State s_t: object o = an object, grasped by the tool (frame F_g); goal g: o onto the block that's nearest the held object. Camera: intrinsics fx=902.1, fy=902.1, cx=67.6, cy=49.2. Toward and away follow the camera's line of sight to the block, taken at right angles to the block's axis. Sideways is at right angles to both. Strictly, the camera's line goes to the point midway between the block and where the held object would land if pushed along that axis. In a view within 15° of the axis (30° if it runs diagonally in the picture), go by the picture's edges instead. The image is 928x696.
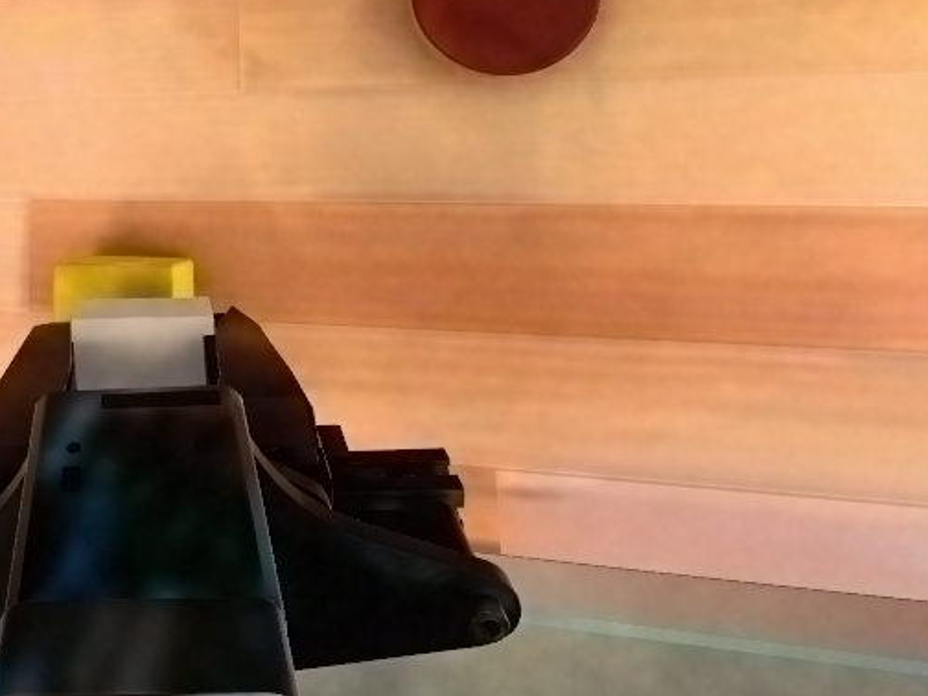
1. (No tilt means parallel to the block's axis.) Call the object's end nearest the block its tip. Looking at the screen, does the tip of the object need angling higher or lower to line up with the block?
Lower
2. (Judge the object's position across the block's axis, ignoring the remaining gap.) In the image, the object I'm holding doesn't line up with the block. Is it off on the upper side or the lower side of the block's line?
lower
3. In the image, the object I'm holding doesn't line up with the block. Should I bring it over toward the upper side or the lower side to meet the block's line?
upper
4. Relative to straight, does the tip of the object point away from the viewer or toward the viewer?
away
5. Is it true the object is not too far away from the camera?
Yes
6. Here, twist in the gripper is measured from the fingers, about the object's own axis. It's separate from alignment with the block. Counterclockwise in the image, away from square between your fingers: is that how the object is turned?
No
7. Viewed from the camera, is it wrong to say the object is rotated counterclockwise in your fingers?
Yes
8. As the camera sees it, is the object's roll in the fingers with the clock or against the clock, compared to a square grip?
with the clock
